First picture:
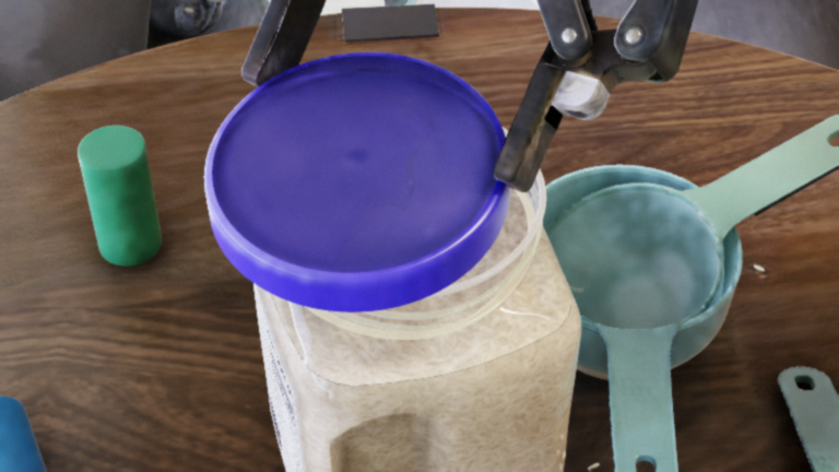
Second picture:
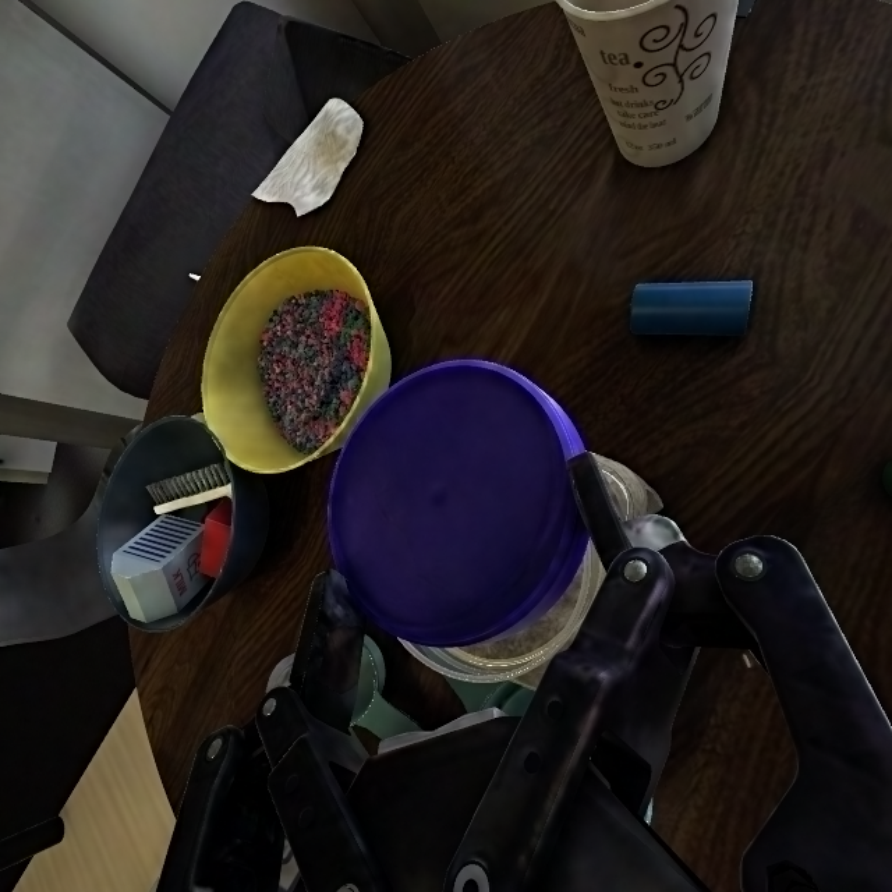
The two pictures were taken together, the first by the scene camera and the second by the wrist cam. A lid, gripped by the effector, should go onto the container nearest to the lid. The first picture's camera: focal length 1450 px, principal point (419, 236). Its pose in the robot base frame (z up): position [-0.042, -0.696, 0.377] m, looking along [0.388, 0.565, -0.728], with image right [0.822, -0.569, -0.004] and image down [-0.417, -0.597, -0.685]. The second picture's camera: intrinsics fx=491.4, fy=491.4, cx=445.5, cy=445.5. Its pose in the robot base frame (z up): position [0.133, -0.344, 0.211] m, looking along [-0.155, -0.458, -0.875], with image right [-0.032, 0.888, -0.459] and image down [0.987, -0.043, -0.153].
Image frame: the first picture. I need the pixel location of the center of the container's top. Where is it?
(409, 191)
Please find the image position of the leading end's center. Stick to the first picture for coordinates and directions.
(359, 190)
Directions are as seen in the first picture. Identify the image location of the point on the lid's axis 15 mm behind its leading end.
(355, 159)
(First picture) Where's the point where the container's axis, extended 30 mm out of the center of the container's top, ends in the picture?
(408, 122)
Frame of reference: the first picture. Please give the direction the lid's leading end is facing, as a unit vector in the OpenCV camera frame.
[0.06, 0.62, 0.79]
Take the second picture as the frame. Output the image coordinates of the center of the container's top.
(467, 552)
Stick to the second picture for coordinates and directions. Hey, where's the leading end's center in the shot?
(458, 500)
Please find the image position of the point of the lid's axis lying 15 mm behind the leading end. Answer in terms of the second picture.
(437, 493)
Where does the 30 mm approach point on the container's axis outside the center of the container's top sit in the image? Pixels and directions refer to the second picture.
(426, 555)
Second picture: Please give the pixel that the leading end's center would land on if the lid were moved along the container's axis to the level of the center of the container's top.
(470, 501)
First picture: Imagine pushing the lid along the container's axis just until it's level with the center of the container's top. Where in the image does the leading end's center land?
(360, 213)
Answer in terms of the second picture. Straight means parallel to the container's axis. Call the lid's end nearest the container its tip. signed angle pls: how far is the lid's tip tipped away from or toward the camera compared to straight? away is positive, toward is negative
-2°
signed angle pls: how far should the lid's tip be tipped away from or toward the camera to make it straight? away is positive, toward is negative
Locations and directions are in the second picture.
+2°
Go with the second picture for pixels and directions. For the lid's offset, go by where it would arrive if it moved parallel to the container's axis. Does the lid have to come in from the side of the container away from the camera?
No
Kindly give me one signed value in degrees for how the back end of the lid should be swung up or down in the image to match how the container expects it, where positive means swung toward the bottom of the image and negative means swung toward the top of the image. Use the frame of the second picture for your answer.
+5°
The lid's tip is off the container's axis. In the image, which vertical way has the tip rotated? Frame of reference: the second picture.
Down
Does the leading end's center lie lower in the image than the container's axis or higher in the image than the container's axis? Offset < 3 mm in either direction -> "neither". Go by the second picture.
higher
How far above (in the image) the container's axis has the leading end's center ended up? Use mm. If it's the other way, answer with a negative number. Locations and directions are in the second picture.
+18.2
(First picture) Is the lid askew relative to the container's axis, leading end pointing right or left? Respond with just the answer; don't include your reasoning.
right
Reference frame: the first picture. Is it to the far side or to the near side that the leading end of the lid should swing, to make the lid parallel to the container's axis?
near side
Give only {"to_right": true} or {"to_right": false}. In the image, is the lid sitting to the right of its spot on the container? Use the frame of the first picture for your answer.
{"to_right": false}
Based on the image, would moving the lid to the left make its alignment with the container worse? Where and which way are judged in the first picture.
Yes
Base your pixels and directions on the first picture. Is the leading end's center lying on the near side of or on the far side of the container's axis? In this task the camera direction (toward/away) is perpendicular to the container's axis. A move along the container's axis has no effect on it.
near side
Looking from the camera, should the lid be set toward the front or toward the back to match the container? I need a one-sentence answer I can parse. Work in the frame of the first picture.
It should be set toward the back.
